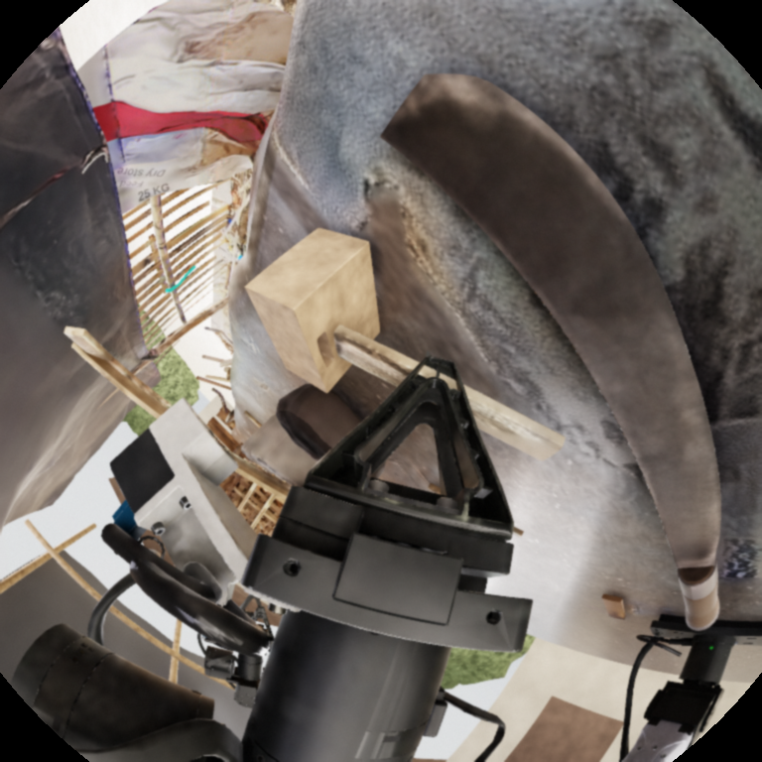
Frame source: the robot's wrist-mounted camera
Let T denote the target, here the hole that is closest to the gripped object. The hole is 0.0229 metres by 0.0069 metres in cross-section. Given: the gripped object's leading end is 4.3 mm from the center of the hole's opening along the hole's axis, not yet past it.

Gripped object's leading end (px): x=339, y=341
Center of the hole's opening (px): x=325, y=350
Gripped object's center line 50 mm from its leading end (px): x=432, y=388
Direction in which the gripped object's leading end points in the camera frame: [-0.86, -0.44, 0.25]
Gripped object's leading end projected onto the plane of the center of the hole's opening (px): x=332, y=338
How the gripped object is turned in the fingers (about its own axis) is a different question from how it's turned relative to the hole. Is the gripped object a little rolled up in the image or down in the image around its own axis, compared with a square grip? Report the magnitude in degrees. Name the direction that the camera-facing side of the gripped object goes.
Down, 6.0 degrees
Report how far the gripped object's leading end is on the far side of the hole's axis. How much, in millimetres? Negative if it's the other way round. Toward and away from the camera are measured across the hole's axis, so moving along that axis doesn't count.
0.2
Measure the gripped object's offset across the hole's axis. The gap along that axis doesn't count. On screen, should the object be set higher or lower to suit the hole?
lower
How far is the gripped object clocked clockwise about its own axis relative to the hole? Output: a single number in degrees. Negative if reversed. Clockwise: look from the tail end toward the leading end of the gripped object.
-1.3
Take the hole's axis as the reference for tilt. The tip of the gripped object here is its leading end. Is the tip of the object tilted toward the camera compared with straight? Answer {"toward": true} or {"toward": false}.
{"toward": true}
